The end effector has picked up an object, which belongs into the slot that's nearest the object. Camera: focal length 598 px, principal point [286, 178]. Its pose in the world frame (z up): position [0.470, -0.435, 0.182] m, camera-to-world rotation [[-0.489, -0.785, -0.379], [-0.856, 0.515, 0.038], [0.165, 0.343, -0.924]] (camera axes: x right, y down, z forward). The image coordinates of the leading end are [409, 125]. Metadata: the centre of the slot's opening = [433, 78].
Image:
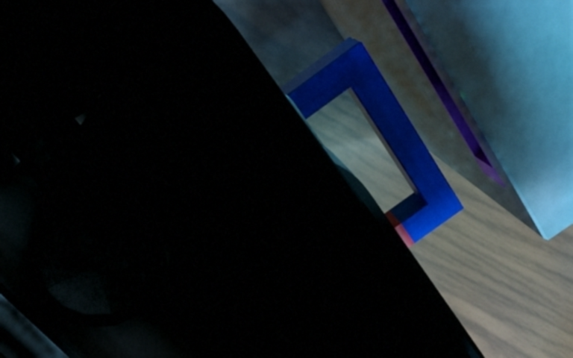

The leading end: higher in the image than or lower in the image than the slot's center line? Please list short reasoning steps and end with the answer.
Leading end at [409, 125], slot at [433, 78]
Gap along the axis ≈ 8.6 mm
Pushed straight in, it lands at [445, 100]
Its miss has a component of 24.7 px down in the image
Scale that way ≈ 5.14 px/mm
Offset = 24.7 / 5.14 = 4.8 mm
Final answer: lower
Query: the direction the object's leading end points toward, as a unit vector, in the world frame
[0.08, -1.00, -0.02]
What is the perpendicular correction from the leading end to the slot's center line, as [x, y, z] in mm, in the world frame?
[5.6, 0.5, 0.9]
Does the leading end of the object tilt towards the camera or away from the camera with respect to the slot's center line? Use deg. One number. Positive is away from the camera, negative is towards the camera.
1
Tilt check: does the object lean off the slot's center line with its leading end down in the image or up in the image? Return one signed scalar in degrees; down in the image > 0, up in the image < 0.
0
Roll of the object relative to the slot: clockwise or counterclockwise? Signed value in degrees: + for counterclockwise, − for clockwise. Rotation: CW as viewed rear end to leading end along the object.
-2
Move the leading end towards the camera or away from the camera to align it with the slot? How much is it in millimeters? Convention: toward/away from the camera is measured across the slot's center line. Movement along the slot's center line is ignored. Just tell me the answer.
towards, 3.1 mm
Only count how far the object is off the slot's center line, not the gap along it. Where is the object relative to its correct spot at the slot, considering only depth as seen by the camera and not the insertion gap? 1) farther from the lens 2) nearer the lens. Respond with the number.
1
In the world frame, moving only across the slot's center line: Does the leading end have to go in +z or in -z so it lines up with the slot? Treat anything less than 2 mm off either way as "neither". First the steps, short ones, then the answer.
Move down in the image ≈ -4.8 mm, along [-0.91, -0.08, 0.40]
Move away from the camera ≈ -3.1 mm, along [-0.40, -0.04, -0.92]
z: -4.8 × 0.4 + -3.1 × -0.92 = 0.9 mm
Final answer: neither
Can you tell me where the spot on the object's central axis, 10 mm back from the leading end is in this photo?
[368, 155]
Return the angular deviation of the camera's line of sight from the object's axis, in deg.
80°
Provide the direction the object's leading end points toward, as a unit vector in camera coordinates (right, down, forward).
[0.81, -0.59, -0.05]
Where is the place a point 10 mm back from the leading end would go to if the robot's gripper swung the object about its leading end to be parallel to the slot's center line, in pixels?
[368, 155]
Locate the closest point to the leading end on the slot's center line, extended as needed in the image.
[396, 104]
